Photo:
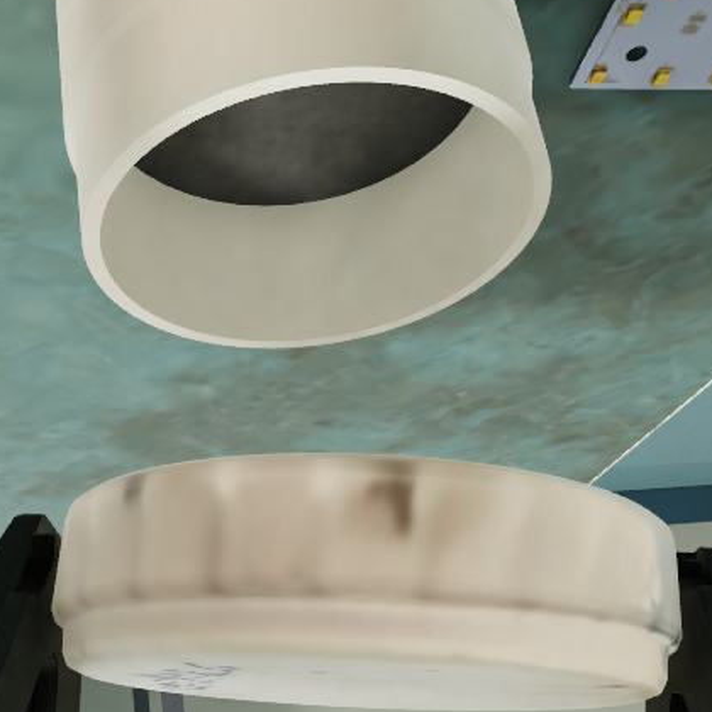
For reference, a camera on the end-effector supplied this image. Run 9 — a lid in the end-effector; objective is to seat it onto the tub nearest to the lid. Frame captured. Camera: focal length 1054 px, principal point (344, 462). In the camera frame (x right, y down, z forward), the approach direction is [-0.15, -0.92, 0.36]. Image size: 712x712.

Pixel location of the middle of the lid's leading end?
(367, 538)
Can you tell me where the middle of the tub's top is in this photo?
(320, 235)
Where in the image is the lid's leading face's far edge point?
(380, 590)
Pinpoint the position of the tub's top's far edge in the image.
(338, 343)
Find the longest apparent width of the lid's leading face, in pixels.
605
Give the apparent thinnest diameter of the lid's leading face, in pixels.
139
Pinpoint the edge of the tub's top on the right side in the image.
(552, 194)
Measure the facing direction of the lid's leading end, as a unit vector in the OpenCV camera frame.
[0.05, -0.96, 0.29]
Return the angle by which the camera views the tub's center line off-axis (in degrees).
57
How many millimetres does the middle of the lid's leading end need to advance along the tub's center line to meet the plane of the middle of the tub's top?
34.9 mm
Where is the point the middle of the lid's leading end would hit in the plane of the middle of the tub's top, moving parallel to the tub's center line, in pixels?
(320, 260)
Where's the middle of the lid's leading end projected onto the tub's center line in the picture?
(370, 523)
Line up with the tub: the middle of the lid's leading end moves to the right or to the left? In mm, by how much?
0.6 mm right
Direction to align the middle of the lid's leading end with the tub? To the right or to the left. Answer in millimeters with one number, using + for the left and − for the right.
-0.6
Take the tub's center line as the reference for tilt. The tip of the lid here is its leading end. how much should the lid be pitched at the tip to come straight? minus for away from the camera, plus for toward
-4°
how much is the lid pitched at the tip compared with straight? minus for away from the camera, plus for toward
+4°
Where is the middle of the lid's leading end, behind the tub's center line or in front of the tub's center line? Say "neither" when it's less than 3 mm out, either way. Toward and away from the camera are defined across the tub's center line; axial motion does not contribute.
behind
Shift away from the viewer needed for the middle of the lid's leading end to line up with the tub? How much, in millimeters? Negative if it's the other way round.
-5.1
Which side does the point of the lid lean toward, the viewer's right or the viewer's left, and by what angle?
The viewer's right, 12°
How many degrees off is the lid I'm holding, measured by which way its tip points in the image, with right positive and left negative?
12°
